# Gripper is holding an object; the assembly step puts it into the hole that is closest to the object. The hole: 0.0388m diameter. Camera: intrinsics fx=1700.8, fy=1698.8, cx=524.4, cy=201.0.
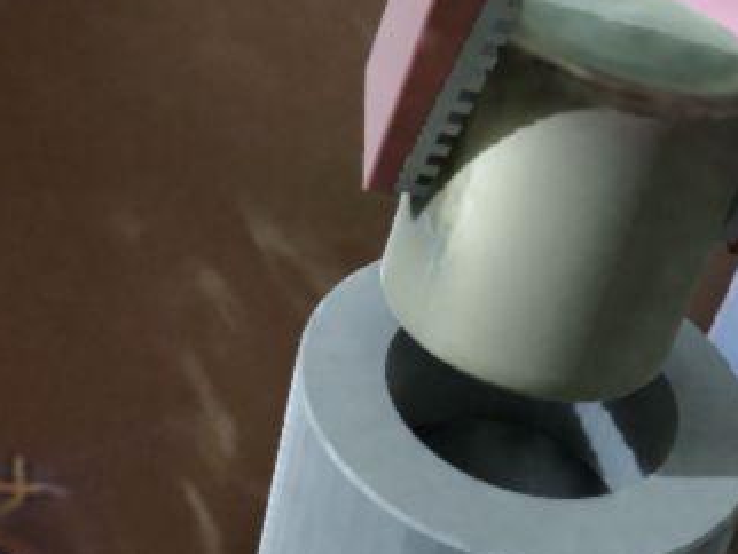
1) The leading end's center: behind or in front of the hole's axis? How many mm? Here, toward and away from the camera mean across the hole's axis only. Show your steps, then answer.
Leading end at [522, 315], hole at [533, 387]
Gap along the axis ≈ 8.6 mm
Pushed straight in, it lands at [508, 365]
Its miss has a component of 14.3 px away from the viewer
Scale that way ≈ 5.0 px/mm
Offset = 14.3 / 5.0 = 2.9 mm
So: 2.9 mm behind

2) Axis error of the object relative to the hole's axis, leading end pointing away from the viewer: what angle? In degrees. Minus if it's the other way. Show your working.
If it were straight, the object would be seen about 52° from end-on
It's seen about 59° from end-on
Its upper end leans 59 - 52 = 7° away from the viewer, so its leading end points toward the viewer
So: -7

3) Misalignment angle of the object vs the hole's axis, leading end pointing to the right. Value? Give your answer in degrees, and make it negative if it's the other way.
-3
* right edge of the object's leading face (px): [663, 364]
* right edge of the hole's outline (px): [678, 431]
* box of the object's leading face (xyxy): [377, 233, 663, 408]
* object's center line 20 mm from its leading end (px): [569, 182]
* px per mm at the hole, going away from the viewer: 5.1
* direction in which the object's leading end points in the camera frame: [-0.29, 0.84, 0.45]
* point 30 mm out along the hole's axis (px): [590, 203]
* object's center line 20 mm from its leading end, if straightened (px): [559, 190]
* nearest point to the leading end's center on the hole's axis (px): [548, 338]
